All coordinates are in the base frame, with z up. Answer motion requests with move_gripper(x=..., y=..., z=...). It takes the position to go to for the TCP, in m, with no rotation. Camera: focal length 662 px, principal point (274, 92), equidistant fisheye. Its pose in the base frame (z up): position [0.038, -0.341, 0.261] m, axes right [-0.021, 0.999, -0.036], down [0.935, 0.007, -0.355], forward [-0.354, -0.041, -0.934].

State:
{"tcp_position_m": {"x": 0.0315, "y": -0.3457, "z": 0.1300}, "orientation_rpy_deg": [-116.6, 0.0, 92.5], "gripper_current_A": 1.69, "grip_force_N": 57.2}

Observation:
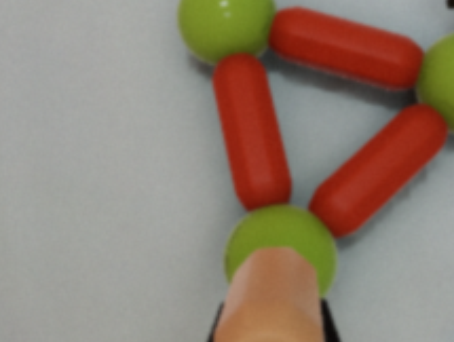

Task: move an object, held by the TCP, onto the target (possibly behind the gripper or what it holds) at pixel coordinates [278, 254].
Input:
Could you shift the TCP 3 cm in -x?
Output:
move_gripper(x=0.0015, y=-0.3457, z=0.1300)
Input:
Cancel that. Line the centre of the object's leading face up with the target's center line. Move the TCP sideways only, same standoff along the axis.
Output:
move_gripper(x=0.0313, y=-0.3461, z=0.1300)
